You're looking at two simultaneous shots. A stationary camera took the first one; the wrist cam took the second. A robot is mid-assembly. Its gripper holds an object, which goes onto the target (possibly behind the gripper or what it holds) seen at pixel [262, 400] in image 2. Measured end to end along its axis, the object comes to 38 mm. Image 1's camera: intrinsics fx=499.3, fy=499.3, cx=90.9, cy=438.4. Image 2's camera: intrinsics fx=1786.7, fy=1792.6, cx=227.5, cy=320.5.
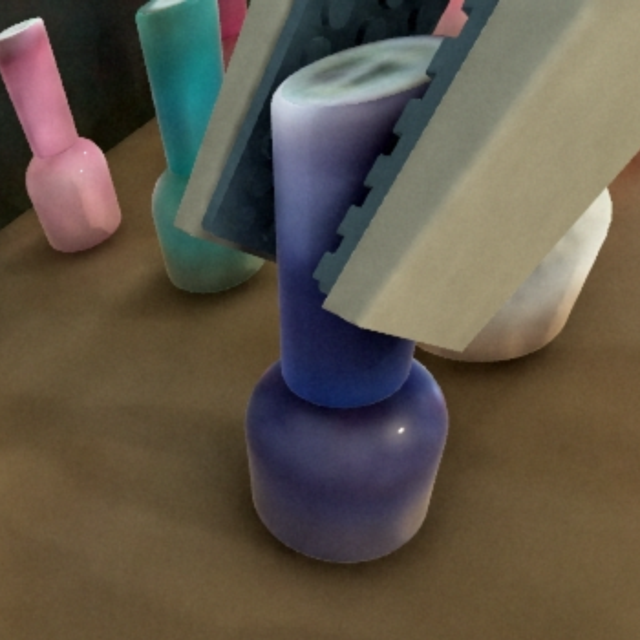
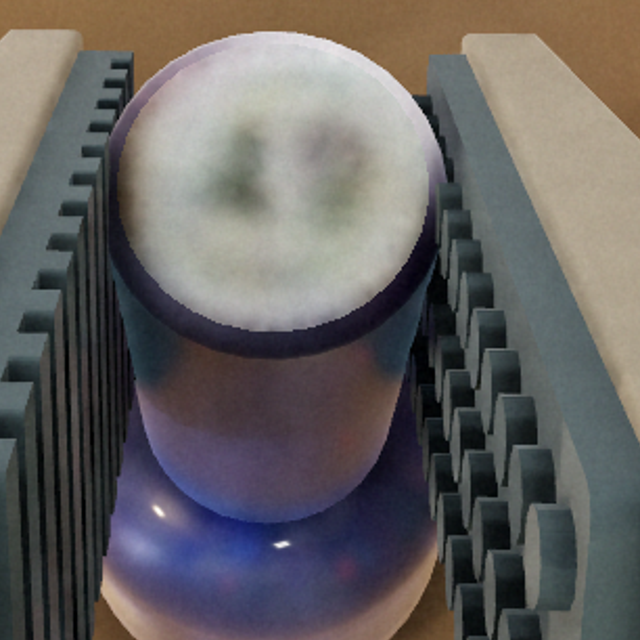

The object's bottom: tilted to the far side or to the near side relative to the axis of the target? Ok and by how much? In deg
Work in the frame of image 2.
Far side, 1 degree
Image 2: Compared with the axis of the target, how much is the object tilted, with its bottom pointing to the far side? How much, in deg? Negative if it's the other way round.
+1
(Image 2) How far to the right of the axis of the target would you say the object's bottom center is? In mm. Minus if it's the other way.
0
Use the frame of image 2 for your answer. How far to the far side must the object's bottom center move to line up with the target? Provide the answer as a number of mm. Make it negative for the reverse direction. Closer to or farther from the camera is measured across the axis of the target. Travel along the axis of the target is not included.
0
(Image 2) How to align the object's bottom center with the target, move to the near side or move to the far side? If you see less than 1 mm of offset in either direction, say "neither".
neither
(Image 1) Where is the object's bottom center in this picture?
[342, 368]
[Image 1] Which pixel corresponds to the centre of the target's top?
[341, 375]
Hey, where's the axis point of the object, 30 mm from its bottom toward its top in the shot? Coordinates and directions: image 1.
[359, 155]
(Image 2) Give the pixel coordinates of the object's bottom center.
[266, 403]
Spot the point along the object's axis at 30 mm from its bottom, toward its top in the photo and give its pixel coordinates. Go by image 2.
[271, 241]
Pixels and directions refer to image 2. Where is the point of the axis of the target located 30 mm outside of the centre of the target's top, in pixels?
[261, 227]
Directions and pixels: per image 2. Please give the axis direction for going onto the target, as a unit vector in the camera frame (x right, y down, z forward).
[0.02, 0.34, 0.94]
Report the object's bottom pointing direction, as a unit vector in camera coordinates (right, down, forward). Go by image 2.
[0.01, 0.32, 0.95]
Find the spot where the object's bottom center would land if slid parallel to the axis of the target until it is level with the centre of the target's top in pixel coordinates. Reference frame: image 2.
[266, 407]
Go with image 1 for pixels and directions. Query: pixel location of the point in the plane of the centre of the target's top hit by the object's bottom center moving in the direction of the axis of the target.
[342, 373]
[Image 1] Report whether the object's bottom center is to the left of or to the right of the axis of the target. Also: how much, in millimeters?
0 mm
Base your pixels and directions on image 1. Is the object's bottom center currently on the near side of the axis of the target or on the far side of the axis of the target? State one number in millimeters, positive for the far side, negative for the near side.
+1
